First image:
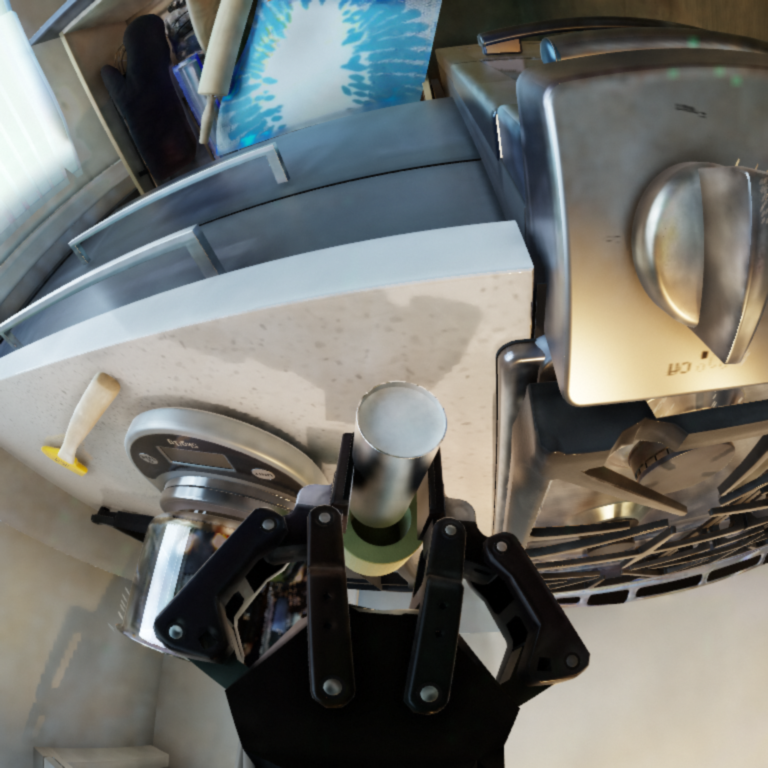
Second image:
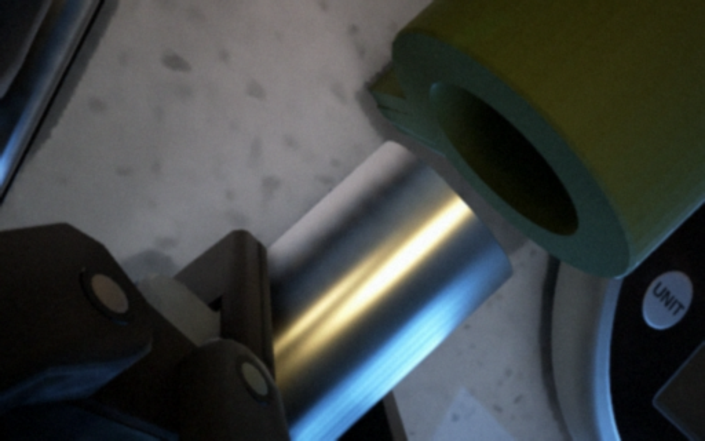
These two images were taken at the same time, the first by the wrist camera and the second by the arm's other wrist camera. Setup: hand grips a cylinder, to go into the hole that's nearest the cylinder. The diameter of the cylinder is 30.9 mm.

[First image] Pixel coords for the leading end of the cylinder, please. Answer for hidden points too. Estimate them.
(378, 499)
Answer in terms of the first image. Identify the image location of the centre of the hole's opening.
(381, 516)
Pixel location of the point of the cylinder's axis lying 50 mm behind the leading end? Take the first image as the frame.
(391, 456)
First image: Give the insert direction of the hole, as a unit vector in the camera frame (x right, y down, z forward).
[-0.12, 0.60, 0.79]
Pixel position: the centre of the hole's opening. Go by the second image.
(499, 161)
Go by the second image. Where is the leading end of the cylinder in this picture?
(447, 209)
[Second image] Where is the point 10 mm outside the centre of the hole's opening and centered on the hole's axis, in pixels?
(454, 202)
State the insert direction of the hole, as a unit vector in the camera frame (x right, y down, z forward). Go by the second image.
[0.74, -0.67, 0.07]
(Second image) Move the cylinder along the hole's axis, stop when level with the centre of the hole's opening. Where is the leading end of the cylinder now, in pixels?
(491, 168)
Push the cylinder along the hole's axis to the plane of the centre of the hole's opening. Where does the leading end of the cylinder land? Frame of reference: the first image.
(376, 505)
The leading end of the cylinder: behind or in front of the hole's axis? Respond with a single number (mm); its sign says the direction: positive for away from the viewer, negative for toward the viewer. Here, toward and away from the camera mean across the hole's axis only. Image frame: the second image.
6.6
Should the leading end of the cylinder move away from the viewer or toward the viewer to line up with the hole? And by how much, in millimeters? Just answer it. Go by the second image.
Toward, 6.6 mm
